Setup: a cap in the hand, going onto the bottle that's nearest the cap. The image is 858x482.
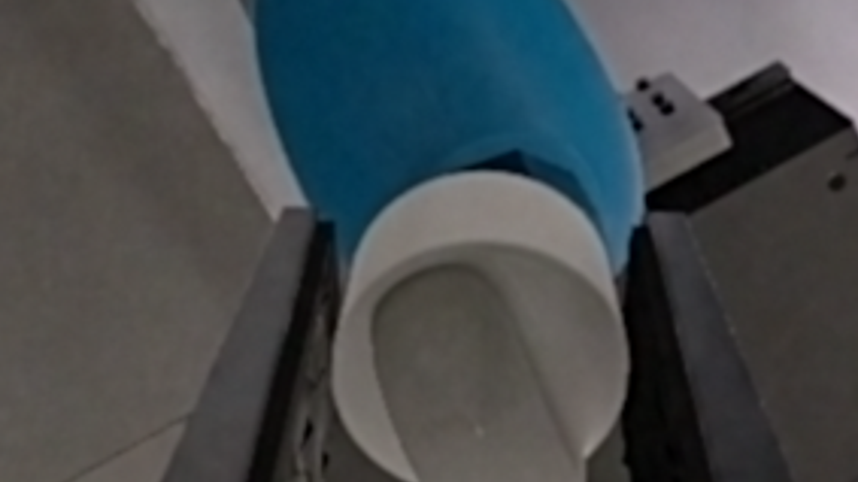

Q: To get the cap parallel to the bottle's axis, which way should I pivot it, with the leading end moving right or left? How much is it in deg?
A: Left, 12°

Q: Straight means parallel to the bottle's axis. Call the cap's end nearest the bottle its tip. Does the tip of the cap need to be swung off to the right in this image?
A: No.

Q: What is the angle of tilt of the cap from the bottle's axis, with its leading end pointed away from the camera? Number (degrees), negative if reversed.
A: 6

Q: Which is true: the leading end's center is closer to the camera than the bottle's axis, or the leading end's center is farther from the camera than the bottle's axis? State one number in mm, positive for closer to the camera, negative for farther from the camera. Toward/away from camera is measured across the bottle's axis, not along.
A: 14

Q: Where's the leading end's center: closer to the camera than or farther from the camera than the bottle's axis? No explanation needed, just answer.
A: Closer
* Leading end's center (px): [481, 288]
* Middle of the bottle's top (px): [526, 278]
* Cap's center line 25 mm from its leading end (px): [480, 437]
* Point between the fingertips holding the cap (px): [481, 311]
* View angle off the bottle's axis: 38°
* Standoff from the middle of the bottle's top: 16 mm
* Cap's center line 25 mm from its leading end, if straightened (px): [537, 435]
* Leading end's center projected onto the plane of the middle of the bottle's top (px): [454, 218]
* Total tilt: 13°
